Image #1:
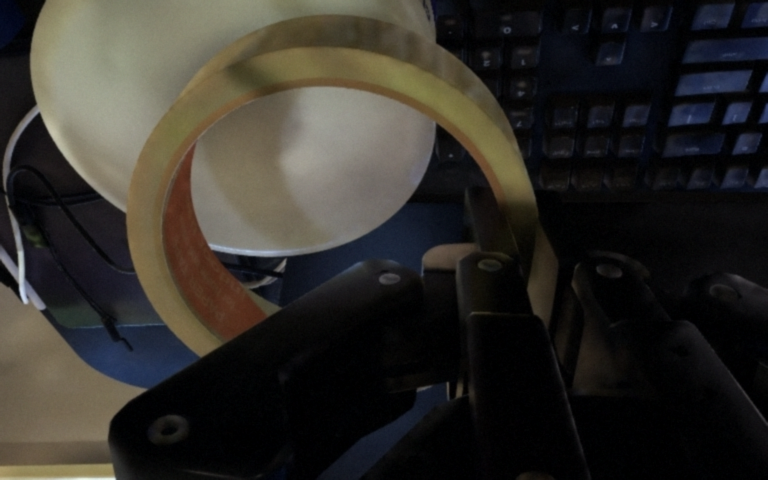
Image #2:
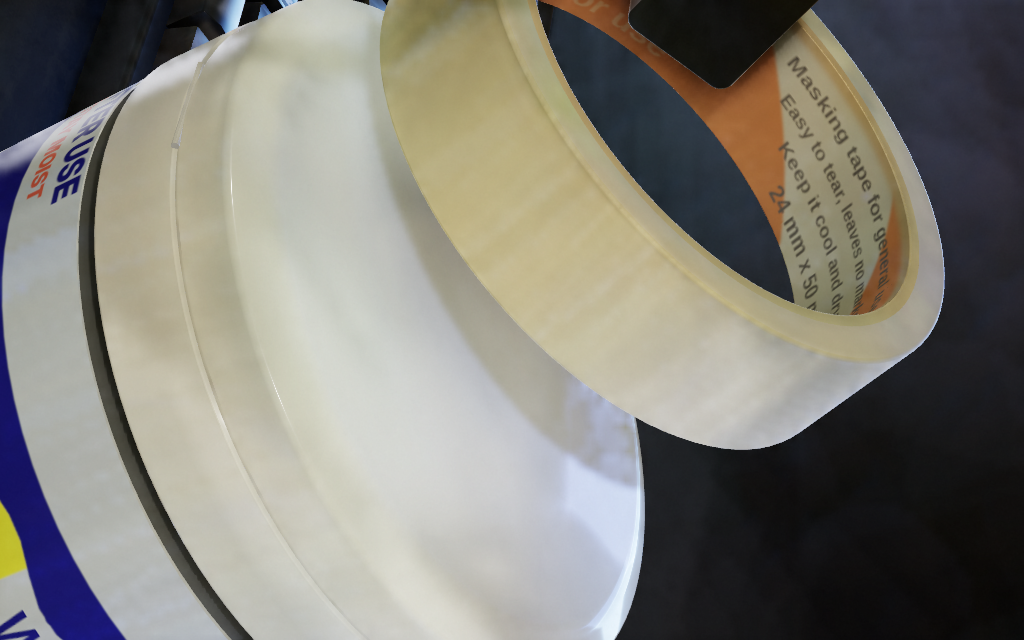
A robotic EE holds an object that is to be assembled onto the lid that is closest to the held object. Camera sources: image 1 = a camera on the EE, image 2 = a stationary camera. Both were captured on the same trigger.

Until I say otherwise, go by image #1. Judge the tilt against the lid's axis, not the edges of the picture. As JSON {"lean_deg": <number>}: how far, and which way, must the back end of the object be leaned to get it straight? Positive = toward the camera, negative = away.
{"lean_deg": -16}

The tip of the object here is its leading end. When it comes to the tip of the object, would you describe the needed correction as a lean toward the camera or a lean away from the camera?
Toward

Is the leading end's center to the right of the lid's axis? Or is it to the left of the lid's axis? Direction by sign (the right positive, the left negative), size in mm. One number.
30.2

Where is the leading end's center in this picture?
(341, 199)

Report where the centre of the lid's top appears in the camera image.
(234, 136)

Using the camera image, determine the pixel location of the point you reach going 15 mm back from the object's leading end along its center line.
(336, 229)

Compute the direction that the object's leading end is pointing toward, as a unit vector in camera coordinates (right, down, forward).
[0.03, -0.52, 0.86]

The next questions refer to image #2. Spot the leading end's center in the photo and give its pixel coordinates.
(615, 192)

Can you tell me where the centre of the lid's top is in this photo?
(482, 313)

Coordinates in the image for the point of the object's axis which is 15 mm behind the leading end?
(681, 136)

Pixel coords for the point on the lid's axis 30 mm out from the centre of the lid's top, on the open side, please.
(656, 241)

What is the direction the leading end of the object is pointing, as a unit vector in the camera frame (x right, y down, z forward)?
[-0.64, 0.54, 0.55]

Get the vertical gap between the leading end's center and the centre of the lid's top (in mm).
14.9

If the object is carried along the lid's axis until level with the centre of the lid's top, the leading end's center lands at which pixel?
(535, 226)

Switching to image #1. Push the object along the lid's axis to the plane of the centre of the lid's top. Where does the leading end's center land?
(346, 161)

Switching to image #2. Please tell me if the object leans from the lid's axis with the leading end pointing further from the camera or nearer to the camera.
further

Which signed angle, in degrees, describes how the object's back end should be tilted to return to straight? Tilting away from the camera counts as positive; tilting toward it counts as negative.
+8°
